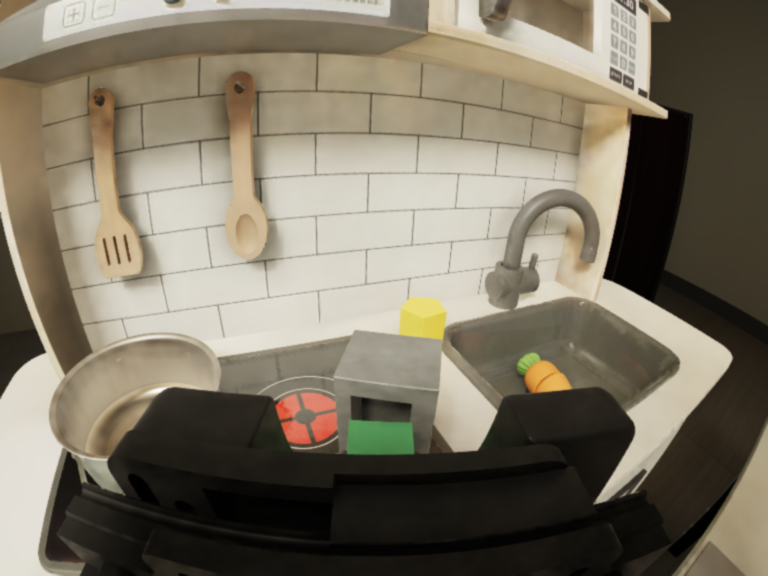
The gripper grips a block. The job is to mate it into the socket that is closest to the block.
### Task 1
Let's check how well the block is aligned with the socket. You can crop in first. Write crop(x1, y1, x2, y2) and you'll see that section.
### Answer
crop(300, 360, 440, 500)
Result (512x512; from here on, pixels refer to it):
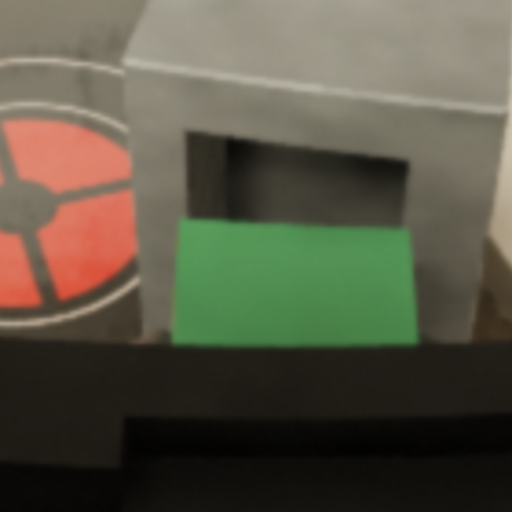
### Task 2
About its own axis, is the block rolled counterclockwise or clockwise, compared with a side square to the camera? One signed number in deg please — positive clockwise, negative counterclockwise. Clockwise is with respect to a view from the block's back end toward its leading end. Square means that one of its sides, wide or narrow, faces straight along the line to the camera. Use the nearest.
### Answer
6
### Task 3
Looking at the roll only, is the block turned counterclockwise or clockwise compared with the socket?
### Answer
clockwise
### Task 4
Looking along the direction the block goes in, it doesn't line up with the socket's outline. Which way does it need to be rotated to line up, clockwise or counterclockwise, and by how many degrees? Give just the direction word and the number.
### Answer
counterclockwise 6
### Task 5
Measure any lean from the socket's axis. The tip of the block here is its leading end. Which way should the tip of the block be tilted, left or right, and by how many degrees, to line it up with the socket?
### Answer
Right, 12 degrees
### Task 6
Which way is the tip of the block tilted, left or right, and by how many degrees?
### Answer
Left, 12 degrees
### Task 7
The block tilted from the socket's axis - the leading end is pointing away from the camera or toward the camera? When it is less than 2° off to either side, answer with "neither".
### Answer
toward
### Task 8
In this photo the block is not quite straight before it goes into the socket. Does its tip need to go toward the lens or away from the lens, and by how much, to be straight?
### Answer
Away from the lens, 11°
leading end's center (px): (278, 303)
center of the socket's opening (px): (292, 255)
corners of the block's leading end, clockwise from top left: (178, 218), (409, 228), (360, 370), (168, 362)
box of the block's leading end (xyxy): [168, 218, 409, 370]
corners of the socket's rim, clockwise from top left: (184, 129), (409, 160), (386, 361), (193, 332)
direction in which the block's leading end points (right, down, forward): [-0.02, -0.60, 0.80]
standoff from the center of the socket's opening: 8.8 mm
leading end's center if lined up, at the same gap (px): (279, 304)
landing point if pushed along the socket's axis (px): (291, 254)
